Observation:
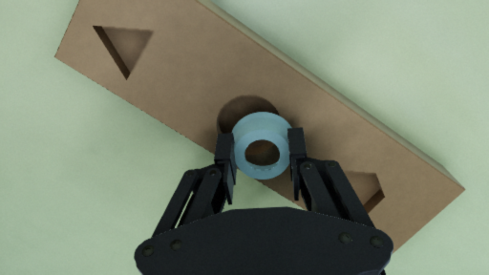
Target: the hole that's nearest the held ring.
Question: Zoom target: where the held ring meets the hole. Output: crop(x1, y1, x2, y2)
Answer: crop(160, 50, 330, 220)
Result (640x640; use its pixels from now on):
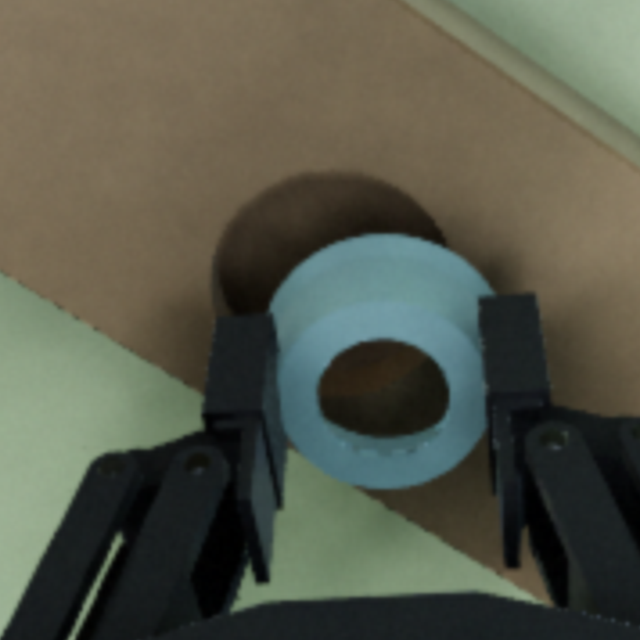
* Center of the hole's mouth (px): [332, 288]
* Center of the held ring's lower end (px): [384, 346]
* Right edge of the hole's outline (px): [454, 291]
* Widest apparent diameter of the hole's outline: 245 px
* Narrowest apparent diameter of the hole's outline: 225 px
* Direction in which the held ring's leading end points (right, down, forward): [0.06, -0.44, 0.90]
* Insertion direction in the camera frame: [0.04, -0.41, 0.91]
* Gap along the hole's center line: 0.69 cm
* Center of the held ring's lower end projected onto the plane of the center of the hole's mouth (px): [384, 327]

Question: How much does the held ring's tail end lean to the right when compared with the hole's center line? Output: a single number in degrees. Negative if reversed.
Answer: -1

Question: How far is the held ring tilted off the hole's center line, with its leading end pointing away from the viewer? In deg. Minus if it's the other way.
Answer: -2

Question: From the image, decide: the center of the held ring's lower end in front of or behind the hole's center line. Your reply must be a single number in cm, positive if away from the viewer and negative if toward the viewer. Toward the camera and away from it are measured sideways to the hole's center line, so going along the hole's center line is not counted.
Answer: 0.62

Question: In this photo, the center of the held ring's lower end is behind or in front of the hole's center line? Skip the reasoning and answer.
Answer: Behind
